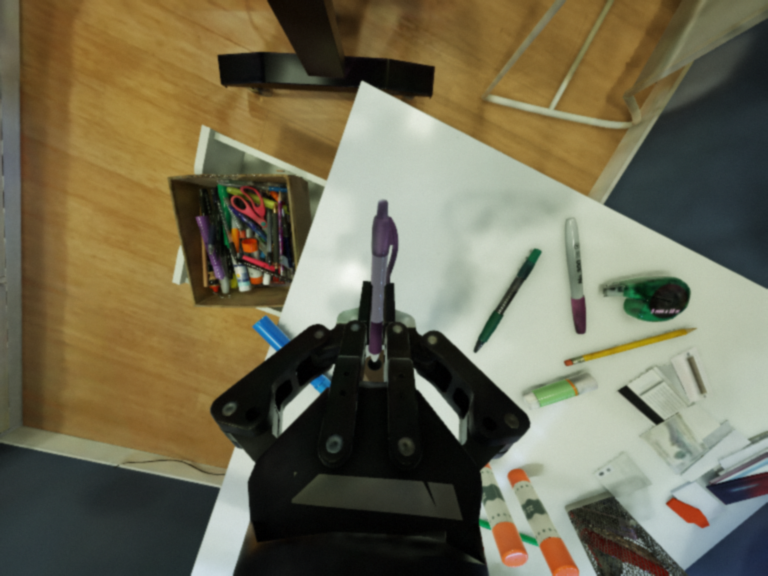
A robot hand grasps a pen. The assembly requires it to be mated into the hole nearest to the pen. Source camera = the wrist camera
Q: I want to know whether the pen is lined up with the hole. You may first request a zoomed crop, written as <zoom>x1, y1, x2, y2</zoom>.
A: <zoom>320, 300, 420, 400</zoom>
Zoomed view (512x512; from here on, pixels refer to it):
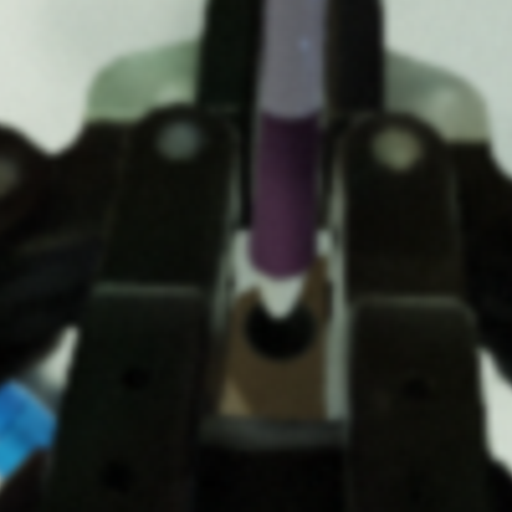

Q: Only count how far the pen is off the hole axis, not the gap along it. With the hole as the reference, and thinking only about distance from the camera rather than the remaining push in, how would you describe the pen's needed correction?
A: Further from the camera

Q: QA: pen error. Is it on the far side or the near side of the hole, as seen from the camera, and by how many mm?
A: Near side, 5.2 mm

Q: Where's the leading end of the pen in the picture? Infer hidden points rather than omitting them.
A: [279, 307]

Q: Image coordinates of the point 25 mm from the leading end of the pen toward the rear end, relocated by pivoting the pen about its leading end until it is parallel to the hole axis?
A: [282, 219]

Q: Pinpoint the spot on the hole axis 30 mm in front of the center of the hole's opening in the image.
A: [284, 230]

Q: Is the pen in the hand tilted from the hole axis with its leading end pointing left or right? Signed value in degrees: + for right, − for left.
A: 0

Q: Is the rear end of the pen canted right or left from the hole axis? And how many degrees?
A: 0°

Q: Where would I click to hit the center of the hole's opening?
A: [280, 328]

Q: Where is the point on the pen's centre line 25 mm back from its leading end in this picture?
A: [283, 215]

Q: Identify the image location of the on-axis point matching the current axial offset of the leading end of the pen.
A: [282, 281]

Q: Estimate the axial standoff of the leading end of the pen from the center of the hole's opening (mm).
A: 15.1

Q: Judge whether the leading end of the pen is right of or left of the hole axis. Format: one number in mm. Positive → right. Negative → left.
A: -0.4

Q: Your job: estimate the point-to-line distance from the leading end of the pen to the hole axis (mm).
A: 5.2
